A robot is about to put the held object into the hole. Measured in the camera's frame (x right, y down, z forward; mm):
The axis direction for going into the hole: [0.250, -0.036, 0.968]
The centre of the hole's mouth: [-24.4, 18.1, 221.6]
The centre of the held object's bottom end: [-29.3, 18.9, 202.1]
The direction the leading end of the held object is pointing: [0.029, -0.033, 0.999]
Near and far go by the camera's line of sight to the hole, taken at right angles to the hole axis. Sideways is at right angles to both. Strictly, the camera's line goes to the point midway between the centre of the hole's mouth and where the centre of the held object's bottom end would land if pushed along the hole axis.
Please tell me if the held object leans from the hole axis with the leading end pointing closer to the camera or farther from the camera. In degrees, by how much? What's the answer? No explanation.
farther, 12°

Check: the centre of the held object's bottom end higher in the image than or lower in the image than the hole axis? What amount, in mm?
0 mm

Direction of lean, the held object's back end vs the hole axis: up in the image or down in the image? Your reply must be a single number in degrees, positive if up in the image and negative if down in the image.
-4
